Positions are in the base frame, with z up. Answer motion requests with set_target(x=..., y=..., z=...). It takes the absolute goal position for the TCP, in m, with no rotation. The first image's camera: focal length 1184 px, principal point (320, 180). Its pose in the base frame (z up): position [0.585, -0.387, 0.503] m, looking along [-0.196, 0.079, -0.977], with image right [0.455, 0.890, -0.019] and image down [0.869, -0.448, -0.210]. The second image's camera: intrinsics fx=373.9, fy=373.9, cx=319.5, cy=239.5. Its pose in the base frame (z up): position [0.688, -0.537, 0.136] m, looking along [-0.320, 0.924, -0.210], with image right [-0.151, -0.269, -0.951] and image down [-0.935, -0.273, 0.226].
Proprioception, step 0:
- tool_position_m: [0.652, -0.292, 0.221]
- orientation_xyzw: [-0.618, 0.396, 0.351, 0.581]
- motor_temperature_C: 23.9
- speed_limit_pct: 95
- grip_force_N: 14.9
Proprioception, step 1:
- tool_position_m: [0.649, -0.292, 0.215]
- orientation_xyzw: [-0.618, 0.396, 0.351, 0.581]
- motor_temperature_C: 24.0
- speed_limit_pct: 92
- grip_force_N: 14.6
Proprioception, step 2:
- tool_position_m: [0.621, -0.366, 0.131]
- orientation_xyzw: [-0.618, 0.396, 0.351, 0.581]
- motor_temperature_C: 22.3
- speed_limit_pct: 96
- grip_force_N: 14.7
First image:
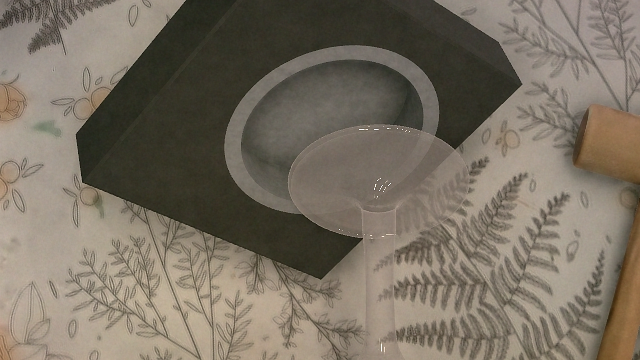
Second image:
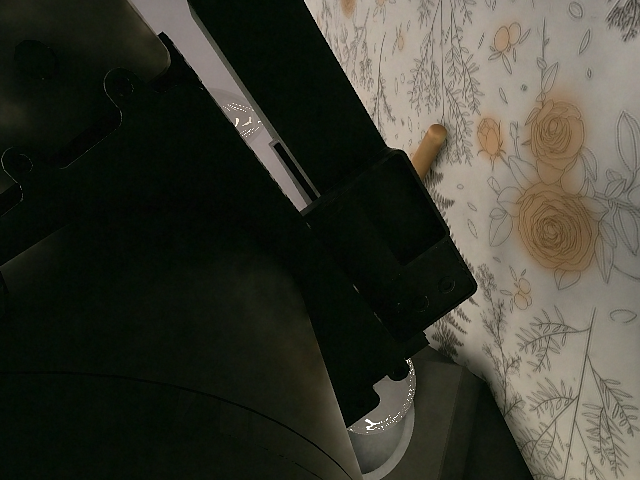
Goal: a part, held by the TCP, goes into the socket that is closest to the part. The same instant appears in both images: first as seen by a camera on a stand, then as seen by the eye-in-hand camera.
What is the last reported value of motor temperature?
22.3 C

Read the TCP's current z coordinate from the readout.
0.131 m

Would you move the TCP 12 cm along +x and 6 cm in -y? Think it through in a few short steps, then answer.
Now at [0.621, -0.366, 0.131]
Move by [0.120, -0.060, 0.000]
x: 0.621 + 0.120 = 0.741
y: -0.366 - 0.060 = -0.426
z: 0.131 + 0.000 = 0.131
So: set_target(x=0.741, y=-0.426, z=0.131)

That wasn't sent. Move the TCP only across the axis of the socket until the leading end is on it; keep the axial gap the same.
set_target(x=0.608, y=-0.375, z=0.148)
